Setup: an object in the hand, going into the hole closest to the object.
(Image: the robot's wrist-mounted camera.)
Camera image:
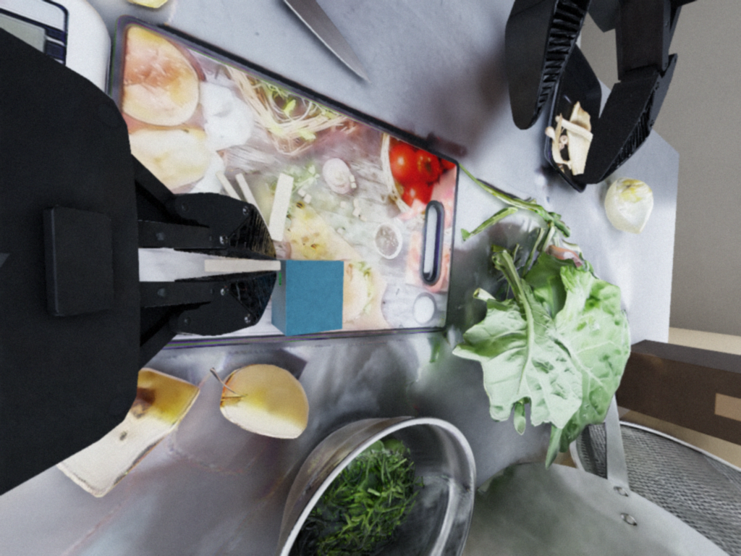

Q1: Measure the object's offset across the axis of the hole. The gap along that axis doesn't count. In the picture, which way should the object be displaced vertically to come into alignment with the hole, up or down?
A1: Down
